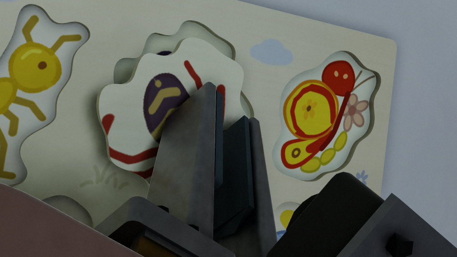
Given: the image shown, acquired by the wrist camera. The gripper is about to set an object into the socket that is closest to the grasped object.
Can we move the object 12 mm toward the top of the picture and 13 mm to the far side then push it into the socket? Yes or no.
No. Tilt the object's rear end 2° toward the top of the picture, pivoting on its leading end. Then make that move, and guide it straight in.
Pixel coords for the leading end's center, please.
(183,131)
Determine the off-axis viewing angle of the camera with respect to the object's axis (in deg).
23°
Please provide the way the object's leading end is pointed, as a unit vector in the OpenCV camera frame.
[-0.47, -0.11, 0.87]
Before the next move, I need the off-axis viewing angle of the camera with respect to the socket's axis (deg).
23°
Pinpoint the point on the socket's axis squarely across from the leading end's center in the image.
(218,102)
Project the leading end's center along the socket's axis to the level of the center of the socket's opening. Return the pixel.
(157,126)
